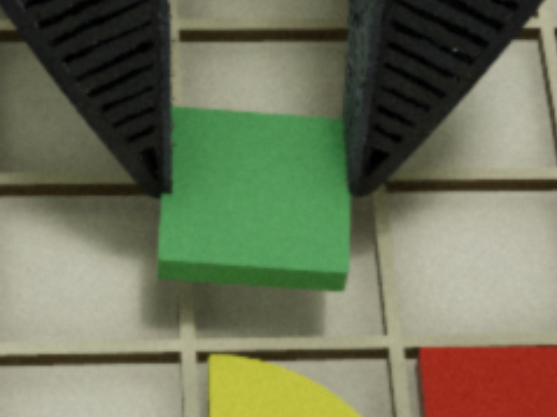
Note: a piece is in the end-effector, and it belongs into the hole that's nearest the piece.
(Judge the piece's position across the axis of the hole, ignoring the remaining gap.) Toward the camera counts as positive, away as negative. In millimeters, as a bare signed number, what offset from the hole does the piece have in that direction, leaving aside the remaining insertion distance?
2

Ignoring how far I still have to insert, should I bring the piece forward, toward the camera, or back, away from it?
I should bring it back.

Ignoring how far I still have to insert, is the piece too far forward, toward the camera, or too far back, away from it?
It's too far forward.

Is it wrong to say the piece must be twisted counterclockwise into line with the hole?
No

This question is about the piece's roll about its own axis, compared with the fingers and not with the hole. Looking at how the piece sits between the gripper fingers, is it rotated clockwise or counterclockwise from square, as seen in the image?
Clockwise

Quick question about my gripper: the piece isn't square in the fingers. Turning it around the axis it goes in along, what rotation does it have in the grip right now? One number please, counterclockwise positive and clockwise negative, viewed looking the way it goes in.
-5°

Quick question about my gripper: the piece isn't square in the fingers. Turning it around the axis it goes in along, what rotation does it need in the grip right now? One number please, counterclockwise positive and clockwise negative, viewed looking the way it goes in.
5°

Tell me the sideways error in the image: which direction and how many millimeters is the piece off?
Left, 5 mm

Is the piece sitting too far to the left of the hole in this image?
Yes
